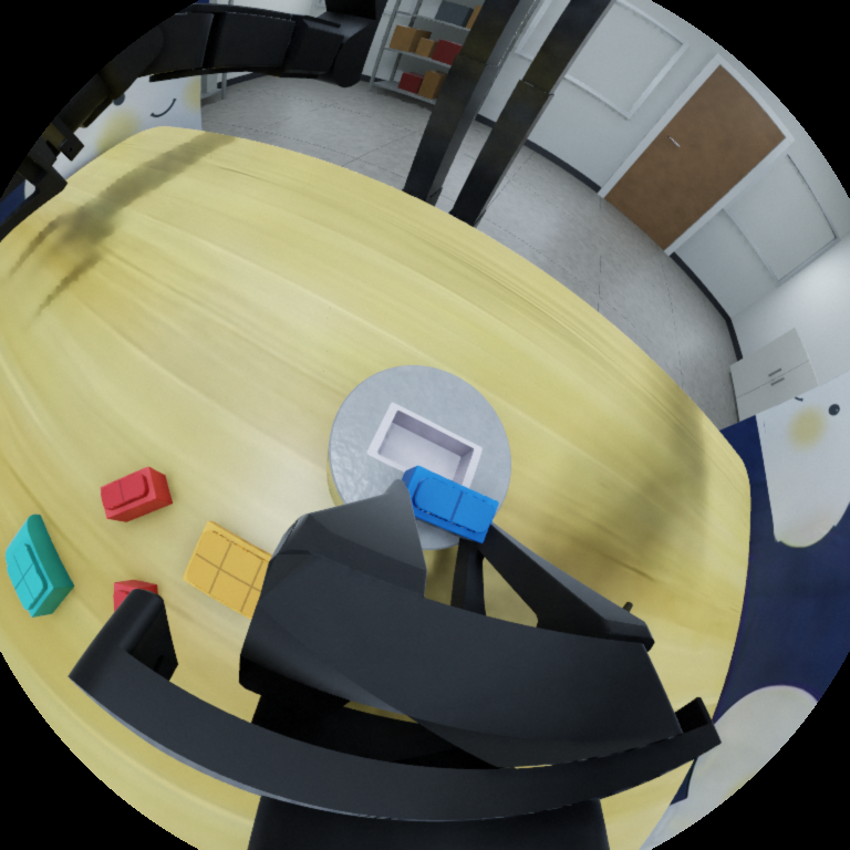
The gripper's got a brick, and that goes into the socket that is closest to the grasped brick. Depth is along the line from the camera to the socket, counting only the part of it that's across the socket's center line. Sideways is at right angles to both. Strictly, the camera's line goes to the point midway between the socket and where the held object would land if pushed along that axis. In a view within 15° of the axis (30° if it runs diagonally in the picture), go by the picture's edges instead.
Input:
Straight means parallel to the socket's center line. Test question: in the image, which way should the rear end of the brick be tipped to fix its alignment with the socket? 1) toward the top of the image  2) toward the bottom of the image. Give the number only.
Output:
1
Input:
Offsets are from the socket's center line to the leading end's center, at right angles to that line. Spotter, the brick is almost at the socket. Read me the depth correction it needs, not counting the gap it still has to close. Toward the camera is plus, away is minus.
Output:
-10.5 mm
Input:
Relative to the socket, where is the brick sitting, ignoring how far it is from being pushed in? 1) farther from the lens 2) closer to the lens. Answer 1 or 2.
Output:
2
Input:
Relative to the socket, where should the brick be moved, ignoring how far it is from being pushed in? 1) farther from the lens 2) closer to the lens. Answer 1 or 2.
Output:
1
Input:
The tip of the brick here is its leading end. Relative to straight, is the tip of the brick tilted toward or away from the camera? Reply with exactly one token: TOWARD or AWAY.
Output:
AWAY
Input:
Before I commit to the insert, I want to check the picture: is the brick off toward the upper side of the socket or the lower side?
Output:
It's off toward the lower side in the picture.
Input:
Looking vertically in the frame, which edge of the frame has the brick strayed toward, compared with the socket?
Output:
The bottom edge
